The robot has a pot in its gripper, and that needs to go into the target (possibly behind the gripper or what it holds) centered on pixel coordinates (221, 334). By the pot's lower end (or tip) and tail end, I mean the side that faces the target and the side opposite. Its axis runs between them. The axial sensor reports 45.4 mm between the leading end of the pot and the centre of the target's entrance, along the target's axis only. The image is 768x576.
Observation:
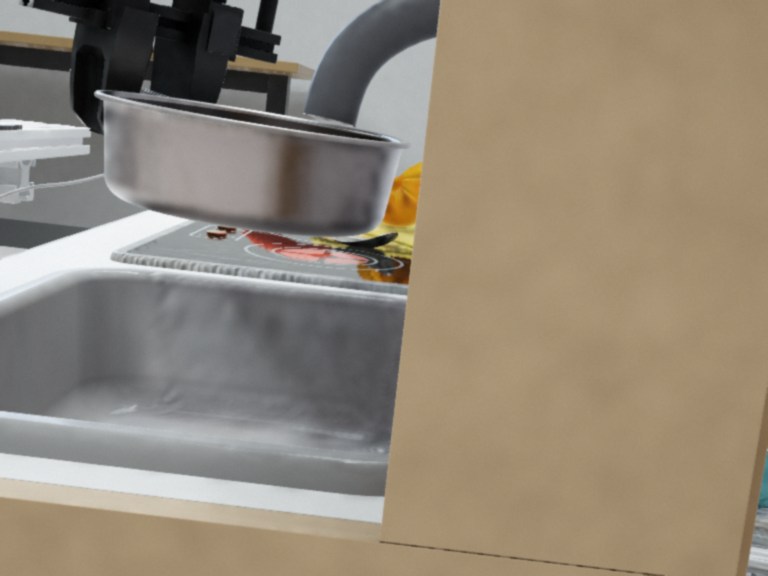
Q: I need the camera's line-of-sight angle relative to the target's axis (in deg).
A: 78

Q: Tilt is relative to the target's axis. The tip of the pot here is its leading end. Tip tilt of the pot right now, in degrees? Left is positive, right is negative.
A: +3°

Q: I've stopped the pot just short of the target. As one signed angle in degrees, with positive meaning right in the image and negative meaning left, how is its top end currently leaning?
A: 3°

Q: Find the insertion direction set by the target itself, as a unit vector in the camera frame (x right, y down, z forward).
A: [-0.11, 0.98, 0.15]

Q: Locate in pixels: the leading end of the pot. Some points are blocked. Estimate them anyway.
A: [244, 212]

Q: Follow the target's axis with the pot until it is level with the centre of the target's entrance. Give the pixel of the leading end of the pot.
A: [231, 353]

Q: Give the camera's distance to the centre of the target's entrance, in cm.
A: 38.3 cm

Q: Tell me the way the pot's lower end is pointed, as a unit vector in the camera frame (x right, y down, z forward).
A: [-0.16, 0.97, 0.18]

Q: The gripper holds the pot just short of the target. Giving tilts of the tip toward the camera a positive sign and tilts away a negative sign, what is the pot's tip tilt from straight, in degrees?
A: -2°

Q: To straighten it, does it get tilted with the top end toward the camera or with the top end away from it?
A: Top away

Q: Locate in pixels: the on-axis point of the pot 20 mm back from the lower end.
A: [253, 148]

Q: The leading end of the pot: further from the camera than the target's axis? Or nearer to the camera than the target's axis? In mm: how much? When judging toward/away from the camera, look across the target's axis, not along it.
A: 27.9 mm nearer

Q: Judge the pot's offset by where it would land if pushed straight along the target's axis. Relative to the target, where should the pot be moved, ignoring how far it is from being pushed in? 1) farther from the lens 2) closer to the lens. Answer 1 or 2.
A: 1

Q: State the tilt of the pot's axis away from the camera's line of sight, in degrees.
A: 83
